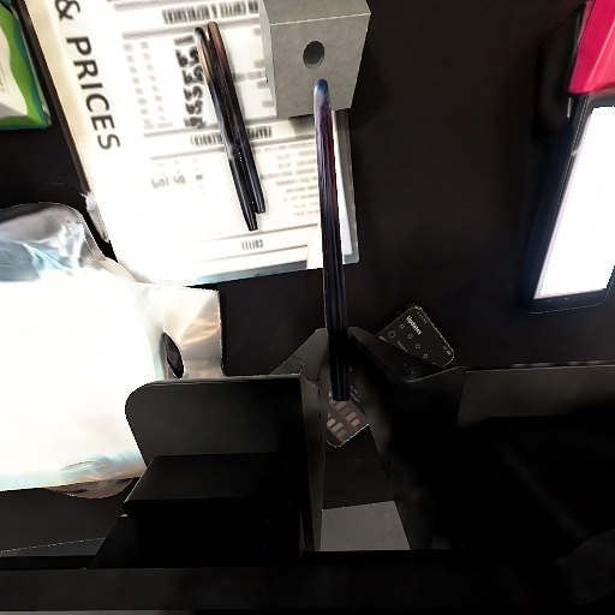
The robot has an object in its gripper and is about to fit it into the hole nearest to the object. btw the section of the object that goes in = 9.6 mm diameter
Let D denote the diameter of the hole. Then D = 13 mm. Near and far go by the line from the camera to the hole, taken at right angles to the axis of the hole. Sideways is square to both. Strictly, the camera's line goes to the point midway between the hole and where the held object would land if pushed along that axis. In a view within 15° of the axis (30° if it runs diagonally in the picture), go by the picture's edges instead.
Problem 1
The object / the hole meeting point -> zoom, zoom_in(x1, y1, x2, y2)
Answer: zoom_in(260, 20, 390, 150)
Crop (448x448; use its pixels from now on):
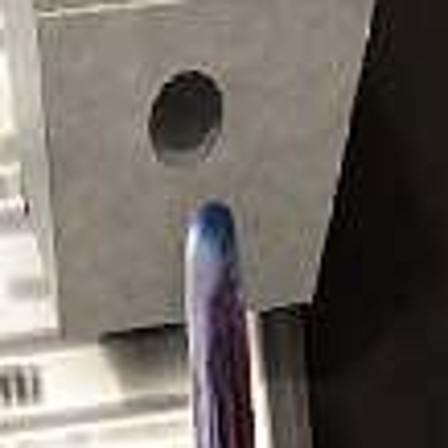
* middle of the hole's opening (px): (186, 122)
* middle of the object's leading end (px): (211, 225)
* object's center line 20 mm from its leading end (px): (218, 332)
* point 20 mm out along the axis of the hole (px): (216, 216)
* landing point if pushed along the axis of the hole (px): (184, 139)

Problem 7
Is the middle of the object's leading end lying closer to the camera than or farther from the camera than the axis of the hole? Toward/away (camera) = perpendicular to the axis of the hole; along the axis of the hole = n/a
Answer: farther

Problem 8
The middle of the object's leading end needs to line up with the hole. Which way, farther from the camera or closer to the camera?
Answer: closer

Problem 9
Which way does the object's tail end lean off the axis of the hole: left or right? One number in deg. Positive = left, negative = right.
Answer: 11
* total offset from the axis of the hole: 2 mm
